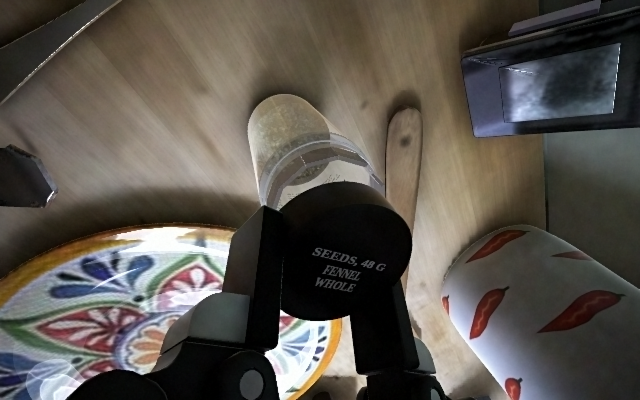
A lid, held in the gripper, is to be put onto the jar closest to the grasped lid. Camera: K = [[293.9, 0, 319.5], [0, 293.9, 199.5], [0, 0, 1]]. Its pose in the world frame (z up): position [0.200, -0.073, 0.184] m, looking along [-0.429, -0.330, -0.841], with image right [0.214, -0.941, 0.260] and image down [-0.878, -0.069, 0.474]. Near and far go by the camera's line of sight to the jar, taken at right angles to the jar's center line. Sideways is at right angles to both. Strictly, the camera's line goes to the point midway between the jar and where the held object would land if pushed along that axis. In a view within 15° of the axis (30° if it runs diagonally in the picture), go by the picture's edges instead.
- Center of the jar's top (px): (331, 213)
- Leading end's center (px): (330, 242)
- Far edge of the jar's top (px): (350, 252)
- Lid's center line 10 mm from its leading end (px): (340, 262)
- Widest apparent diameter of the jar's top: 120 px
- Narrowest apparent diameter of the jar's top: 97 px
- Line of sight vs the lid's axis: 44°
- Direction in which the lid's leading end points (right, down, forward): [-0.29, -0.51, 0.81]
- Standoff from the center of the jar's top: 5 mm
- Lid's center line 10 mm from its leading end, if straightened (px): (340, 261)

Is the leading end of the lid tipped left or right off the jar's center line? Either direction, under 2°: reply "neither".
neither

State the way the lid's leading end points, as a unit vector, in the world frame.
[0.04, 0.04, -1.00]

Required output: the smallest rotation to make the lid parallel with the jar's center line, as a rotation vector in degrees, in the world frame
[-2, 2, 0]

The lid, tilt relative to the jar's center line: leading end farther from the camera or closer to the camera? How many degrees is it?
Closer, 3°

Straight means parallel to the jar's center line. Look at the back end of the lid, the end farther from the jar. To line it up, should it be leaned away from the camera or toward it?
Toward it

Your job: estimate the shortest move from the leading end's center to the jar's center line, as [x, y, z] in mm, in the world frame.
[8.8, 0.7, 0.0]

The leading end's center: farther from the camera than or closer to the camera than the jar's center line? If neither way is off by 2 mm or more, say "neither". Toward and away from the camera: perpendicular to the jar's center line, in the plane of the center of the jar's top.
Farther

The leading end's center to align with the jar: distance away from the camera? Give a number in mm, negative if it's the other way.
-7
